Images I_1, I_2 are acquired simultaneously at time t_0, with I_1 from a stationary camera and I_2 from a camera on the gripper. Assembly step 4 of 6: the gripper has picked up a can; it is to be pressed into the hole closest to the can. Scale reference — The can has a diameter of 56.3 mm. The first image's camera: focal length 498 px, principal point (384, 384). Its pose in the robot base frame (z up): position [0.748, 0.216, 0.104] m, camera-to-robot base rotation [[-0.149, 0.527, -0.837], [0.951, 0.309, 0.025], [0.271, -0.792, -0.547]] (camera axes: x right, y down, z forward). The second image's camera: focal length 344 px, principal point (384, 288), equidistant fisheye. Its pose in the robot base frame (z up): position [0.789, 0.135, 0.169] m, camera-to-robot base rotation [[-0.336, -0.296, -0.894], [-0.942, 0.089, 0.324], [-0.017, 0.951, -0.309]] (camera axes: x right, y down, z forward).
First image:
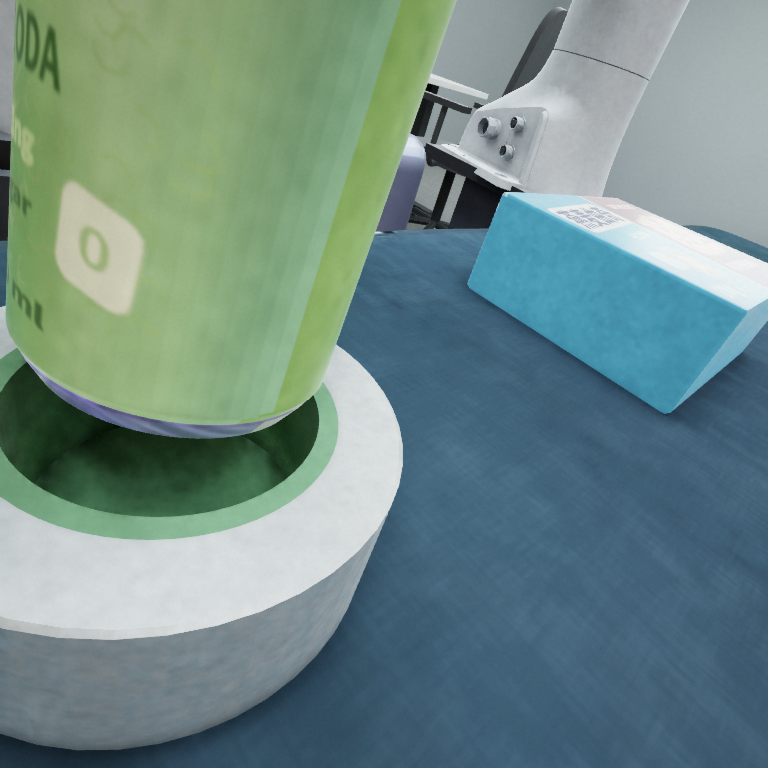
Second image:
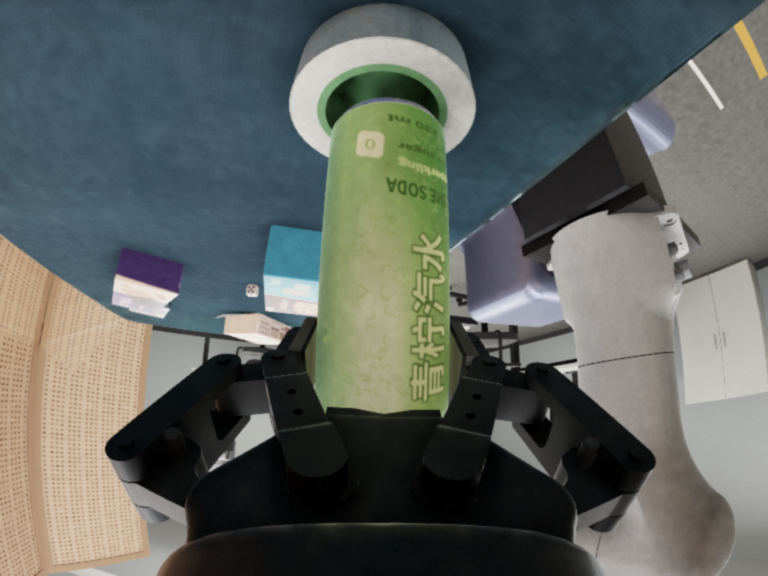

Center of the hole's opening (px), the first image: (176, 400)
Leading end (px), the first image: (179, 364)
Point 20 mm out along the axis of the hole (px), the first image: (181, 313)
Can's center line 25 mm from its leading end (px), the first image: (203, 246)
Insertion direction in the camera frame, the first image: [-0.27, 0.79, 0.55]
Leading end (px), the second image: (388, 127)
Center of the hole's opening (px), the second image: (382, 115)
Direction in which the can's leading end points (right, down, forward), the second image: [0.02, -0.99, 0.16]
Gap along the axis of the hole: 5.2 mm
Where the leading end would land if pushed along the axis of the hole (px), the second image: (388, 120)
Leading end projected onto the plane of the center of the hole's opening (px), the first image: (178, 385)
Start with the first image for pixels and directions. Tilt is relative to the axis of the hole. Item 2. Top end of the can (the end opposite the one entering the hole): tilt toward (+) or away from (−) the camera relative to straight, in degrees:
-6°
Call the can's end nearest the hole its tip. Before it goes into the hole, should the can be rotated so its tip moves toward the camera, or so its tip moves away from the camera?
It should be rotated so its tip moves away from the camera.
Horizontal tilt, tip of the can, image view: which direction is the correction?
Right
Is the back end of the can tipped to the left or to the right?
right
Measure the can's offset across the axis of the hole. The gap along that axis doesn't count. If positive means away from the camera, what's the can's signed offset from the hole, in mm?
+4.8 mm
